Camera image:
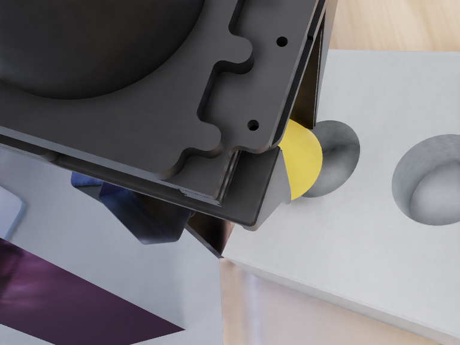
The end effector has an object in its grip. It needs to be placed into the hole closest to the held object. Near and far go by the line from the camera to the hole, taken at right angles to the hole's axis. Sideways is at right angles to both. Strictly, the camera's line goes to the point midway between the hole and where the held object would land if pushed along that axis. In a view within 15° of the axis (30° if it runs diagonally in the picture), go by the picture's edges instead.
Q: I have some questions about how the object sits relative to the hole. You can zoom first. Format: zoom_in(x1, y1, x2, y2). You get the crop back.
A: zoom_in(230, 70, 450, 290)
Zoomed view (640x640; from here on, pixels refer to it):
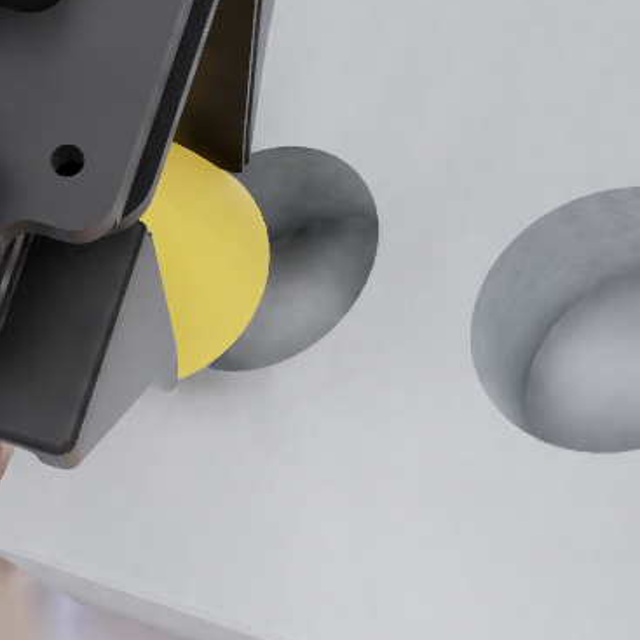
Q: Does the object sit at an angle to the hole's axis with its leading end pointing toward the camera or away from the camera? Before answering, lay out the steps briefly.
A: If it were straight, the object would be seen about 41° from end-on
It's seen about 31° from end-on
Its back end leans 41 - 31 = 10° toward the camera, so its leading end points away from the camera
=> Away
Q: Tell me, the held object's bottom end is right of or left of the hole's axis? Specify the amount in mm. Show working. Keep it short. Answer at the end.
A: Leading end at (154, 271), hole at (258, 255)
Gap along the axis ≈ 7.4 mm
Pushed straight in, it lands at (180, 295)
Its miss has a component of 83.7 px left
Scale that way ≈ 7.37 px/mm
Offset = 83.7 / 7.37 = 11.4 mm
=> Left, 11.4 mm
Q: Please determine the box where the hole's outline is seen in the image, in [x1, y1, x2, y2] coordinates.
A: [146, 146, 378, 371]
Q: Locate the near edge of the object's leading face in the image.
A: (230, 349)
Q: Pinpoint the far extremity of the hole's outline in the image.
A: (190, 190)
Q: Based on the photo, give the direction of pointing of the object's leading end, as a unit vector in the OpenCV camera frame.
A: [0.45, 0.33, 0.83]
